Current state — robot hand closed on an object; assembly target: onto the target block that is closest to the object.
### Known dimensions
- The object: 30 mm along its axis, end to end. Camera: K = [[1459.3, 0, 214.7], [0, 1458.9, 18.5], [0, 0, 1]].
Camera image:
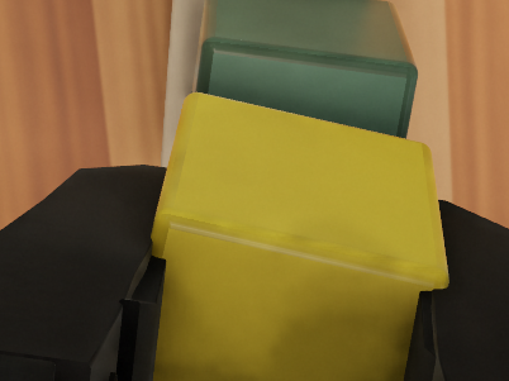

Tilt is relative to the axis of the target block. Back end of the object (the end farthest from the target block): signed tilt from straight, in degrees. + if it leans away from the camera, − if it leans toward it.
2.5°
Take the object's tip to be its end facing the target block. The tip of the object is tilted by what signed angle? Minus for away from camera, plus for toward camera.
+2.5°
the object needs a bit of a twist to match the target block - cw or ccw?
ccw
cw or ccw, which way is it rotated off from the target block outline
cw
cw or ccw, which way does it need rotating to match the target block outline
ccw
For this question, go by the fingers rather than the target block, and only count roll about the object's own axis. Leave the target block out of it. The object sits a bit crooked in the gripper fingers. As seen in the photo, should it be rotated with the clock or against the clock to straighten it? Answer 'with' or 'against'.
against
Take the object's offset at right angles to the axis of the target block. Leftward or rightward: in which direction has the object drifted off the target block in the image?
Leftward
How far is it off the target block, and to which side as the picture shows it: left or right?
2.1 mm to the left
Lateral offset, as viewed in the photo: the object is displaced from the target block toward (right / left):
Left
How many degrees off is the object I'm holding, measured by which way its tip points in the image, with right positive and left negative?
3.8°
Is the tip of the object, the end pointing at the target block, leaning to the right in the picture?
Yes
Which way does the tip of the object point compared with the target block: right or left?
Right
